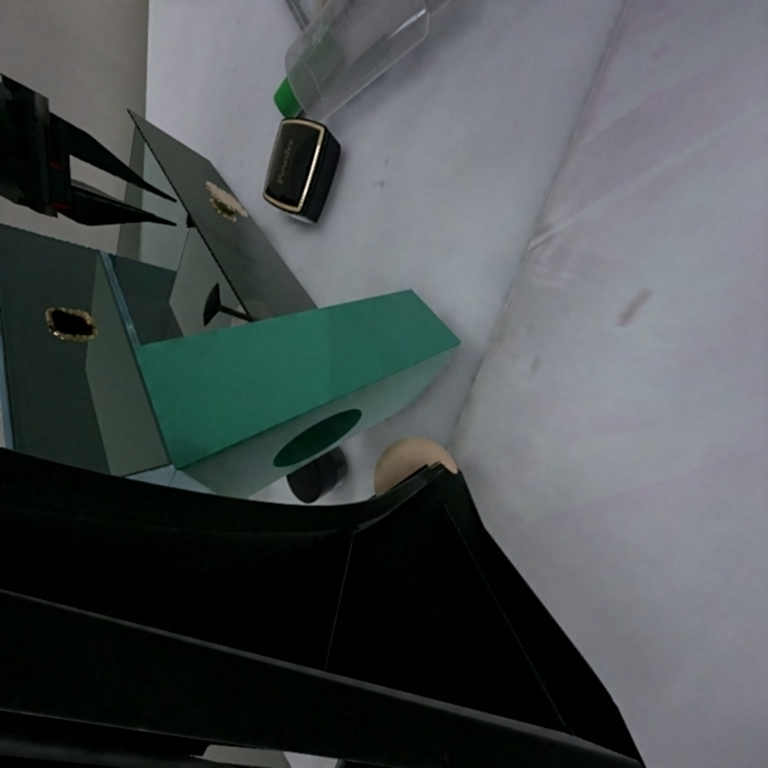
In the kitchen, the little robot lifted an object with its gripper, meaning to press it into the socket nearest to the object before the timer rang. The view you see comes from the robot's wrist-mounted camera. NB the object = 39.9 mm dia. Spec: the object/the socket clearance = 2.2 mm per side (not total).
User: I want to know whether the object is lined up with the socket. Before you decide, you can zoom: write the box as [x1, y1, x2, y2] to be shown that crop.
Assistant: [240, 300, 510, 570]
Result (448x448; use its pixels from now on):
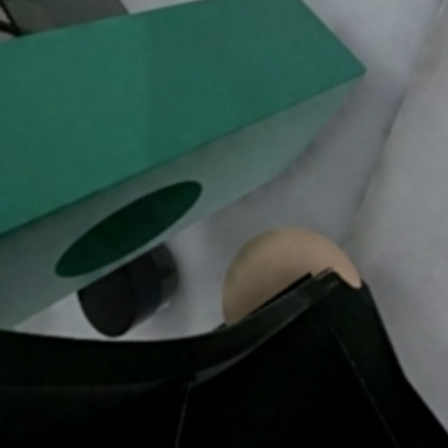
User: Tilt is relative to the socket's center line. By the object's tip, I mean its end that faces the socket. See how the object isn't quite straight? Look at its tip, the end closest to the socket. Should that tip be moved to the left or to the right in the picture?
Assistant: Left
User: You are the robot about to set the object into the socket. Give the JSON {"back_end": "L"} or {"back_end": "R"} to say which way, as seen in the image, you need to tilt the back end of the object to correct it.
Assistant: {"back_end": "R"}
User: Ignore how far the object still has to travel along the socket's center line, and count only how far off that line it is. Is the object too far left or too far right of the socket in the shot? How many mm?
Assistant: Right, 26.7 mm
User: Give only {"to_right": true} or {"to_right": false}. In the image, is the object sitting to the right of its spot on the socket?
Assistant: {"to_right": true}
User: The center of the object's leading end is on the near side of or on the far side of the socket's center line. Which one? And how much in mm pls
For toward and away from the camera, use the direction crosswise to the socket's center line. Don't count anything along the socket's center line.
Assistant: far side, 9.7 mm
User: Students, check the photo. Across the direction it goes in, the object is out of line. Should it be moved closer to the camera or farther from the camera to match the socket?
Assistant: Closer
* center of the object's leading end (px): (253, 238)
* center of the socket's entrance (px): (135, 229)
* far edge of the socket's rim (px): (151, 240)
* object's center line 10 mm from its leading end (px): (271, 267)
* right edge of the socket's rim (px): (202, 185)
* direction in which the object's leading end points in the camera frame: [-0.54, -0.78, 0.30]
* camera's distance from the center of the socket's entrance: 11.7 cm
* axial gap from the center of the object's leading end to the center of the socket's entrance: 19.8 mm
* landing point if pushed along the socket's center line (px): (216, 186)
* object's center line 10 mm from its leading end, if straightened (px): (272, 267)
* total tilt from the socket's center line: 2 degrees
